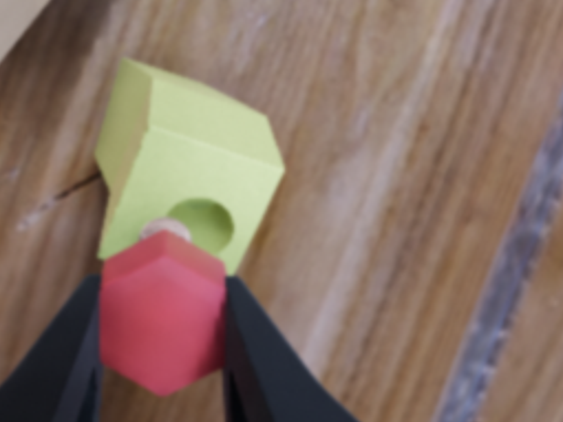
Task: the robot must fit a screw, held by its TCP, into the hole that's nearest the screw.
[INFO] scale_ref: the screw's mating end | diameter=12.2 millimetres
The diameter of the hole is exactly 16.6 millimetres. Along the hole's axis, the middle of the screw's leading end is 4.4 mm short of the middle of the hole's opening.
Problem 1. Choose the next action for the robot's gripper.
Swing the screw's back end 12° away from the camera, pivoting on its leading end. Move the screw 7.8 mm right. Then push it straight in.
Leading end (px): (165, 241)
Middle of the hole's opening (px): (198, 228)
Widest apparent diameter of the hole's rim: 71 px
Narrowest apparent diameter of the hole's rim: 60 px
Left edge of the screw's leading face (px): (138, 241)
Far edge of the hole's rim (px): (198, 257)
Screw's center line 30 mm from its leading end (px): (163, 317)
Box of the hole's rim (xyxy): [163, 197, 233, 257]
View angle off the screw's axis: 25°
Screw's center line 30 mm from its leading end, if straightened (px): (162, 348)
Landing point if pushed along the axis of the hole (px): (165, 229)
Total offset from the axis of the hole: 7.8 mm
